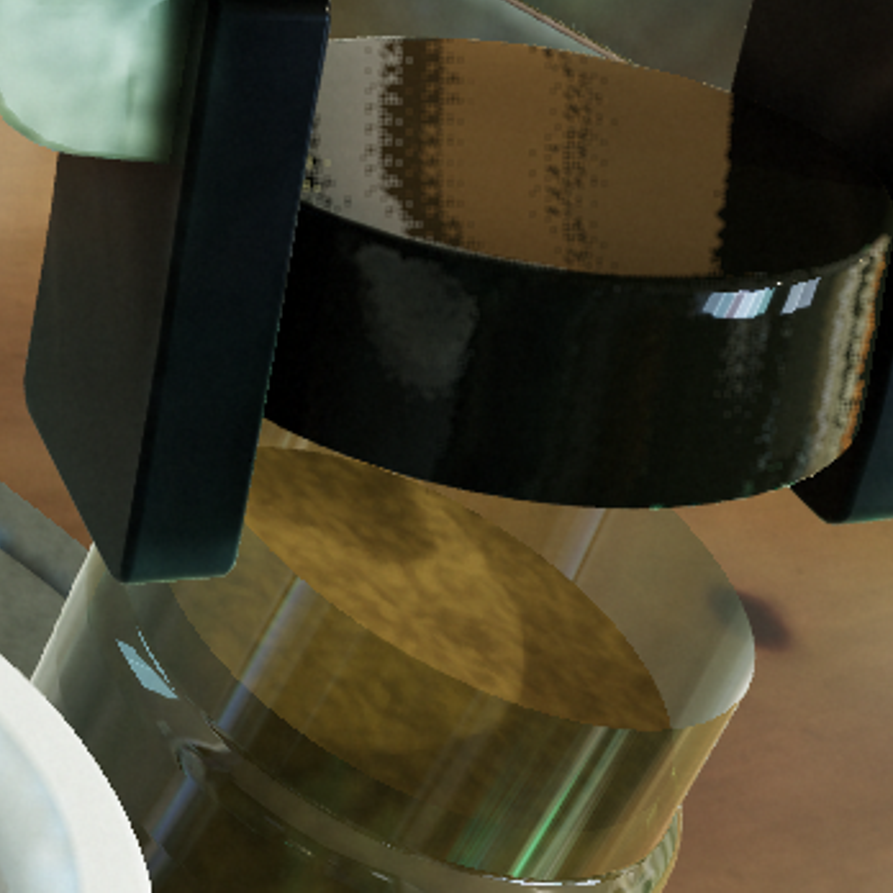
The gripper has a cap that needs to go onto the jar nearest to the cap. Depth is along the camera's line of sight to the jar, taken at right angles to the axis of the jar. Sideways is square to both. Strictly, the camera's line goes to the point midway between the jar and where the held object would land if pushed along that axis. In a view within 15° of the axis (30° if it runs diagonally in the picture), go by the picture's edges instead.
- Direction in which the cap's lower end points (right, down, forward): [-0.10, 0.97, 0.24]

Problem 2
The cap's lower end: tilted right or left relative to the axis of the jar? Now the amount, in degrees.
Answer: 16.9° right

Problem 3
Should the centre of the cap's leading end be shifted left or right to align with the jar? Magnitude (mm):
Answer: 2.8 mm right
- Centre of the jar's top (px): (415, 621)
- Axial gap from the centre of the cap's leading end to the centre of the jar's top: 20.6 mm
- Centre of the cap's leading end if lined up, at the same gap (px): (548, 363)
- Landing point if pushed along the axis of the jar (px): (378, 598)

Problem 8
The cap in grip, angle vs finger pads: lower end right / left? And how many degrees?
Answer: 1.1° right
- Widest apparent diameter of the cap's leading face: 699 px
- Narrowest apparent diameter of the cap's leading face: 278 px
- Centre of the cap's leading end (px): (509, 341)

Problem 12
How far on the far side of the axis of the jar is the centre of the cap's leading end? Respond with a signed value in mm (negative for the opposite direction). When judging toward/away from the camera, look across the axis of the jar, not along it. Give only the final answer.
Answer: +0.2
